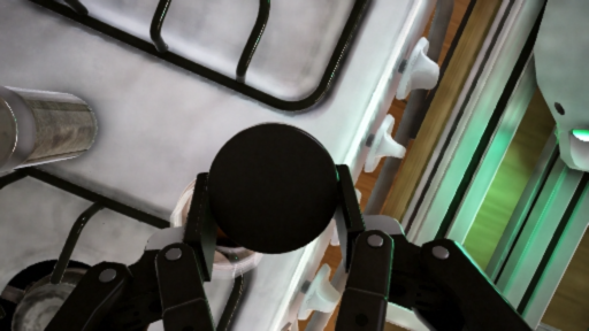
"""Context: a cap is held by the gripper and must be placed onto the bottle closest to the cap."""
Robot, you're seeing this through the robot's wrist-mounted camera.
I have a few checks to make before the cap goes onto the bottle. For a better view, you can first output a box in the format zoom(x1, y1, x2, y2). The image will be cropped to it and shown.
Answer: zoom(150, 21, 460, 331)
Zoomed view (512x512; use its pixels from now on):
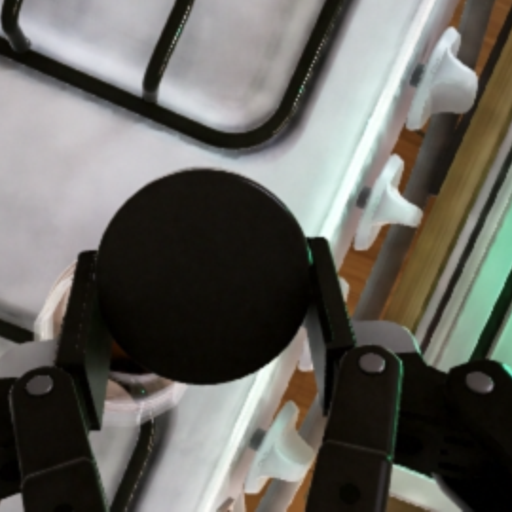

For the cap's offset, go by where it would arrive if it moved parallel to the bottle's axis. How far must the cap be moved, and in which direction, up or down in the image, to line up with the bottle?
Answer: 22.0 mm down

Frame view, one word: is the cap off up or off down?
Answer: up
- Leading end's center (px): (204, 266)
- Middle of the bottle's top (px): (116, 347)
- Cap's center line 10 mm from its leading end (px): (204, 273)
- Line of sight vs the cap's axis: 10 deg
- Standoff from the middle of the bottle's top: 5.7 mm
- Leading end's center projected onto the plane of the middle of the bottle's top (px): (204, 263)
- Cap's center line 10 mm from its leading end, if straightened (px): (203, 273)
